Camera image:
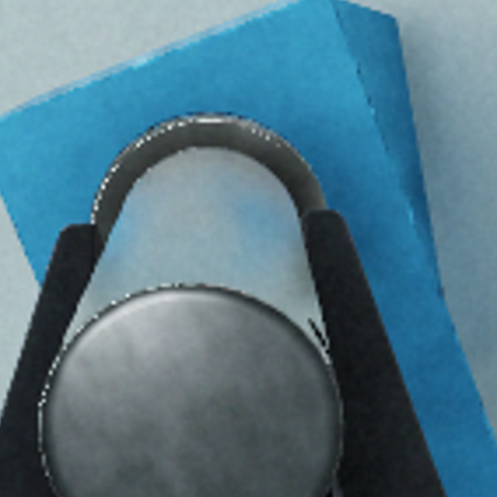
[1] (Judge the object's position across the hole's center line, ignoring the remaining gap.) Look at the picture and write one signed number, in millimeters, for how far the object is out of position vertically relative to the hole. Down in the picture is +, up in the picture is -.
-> -1.9 mm

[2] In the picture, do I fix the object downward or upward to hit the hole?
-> Fix it downward in the picture.
